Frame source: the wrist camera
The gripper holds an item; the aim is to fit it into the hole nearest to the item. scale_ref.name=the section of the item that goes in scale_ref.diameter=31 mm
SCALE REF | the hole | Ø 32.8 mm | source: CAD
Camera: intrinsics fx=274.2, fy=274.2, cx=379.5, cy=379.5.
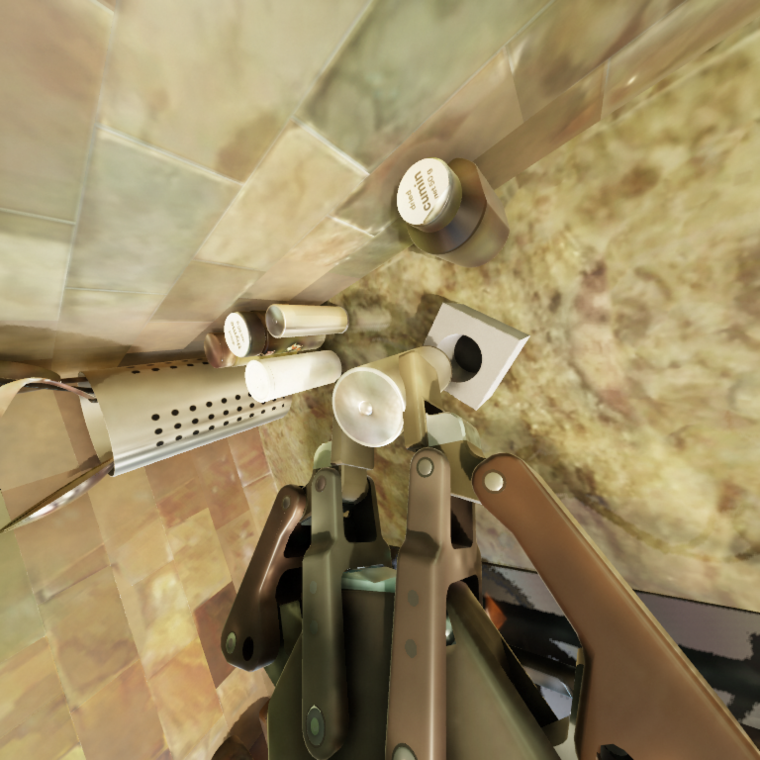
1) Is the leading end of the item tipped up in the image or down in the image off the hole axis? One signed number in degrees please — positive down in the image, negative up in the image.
-3
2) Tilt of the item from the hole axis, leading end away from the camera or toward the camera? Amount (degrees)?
8 degrees away
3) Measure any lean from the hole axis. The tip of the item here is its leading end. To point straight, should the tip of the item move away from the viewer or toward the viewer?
toward
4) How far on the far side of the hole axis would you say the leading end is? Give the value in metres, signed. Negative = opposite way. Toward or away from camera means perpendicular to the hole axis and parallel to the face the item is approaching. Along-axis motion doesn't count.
0.0104
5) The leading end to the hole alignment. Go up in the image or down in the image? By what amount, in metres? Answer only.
0.0005 m up
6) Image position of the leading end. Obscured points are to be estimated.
(427, 370)
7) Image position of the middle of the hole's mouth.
(457, 358)
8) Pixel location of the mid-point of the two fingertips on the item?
(383, 371)
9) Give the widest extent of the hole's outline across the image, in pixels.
49
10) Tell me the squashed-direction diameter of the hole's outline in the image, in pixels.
47
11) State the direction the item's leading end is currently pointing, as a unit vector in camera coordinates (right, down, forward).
[0.44, -0.20, 0.88]
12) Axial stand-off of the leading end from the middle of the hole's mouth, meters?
0.0261 m
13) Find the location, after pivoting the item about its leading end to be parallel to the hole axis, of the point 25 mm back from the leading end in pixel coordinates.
(407, 378)
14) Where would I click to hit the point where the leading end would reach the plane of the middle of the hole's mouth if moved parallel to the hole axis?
(443, 364)
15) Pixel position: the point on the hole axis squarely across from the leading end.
(441, 364)
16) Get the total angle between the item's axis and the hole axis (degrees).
9
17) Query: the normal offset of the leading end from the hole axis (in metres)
0.0104
